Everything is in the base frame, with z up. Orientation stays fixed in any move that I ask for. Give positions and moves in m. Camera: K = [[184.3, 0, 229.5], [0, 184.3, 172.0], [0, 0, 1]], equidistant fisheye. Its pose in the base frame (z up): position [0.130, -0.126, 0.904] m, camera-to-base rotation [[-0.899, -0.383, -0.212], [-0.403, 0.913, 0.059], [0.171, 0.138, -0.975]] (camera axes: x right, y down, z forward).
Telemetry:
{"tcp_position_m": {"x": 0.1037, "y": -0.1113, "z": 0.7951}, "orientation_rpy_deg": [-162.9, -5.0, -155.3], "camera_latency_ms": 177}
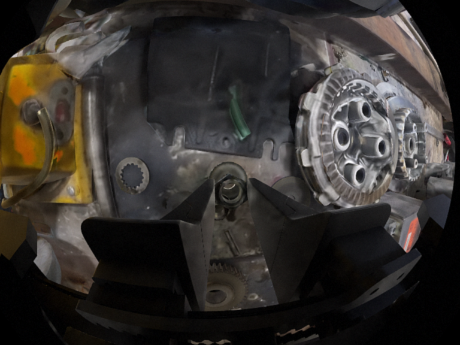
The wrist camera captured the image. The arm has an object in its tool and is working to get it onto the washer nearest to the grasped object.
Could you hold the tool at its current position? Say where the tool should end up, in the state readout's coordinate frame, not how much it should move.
{"x": 0.1037, "y": -0.1113, "z": 0.7951}
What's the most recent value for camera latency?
177 ms
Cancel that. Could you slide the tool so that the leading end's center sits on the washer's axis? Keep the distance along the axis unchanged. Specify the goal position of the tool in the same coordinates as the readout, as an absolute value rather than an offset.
{"x": 0.1037, "y": -0.1148, "z": 0.7951}
